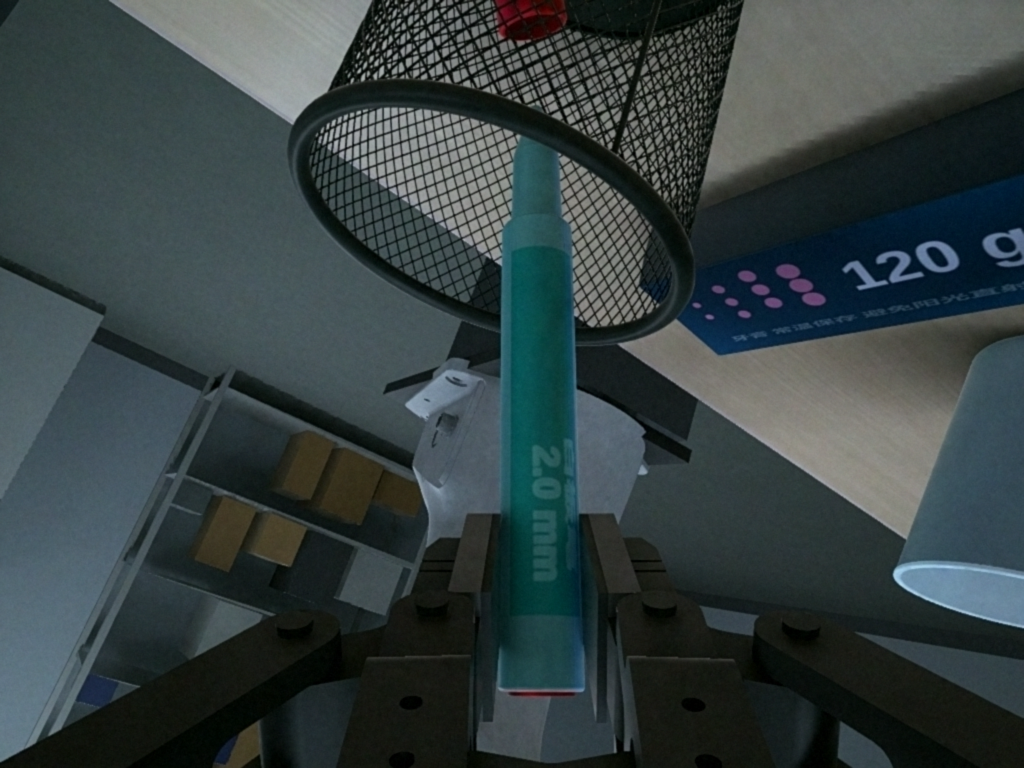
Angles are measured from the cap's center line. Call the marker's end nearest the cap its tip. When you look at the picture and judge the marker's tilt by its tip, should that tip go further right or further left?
The tip should go further left.
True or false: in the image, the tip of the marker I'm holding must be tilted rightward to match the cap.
False
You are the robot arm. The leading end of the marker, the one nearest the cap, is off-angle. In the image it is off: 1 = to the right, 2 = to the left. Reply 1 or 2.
1
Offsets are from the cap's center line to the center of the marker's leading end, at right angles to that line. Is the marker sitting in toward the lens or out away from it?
out
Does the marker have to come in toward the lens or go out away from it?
in
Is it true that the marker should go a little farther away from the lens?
No
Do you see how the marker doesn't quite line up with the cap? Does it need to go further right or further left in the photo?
It needs to go further right.
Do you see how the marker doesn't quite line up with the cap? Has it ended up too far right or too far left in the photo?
It's ended up too far left.
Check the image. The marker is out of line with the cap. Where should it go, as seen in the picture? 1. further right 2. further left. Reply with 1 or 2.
1
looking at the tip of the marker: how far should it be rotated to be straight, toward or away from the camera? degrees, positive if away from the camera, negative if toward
-25°
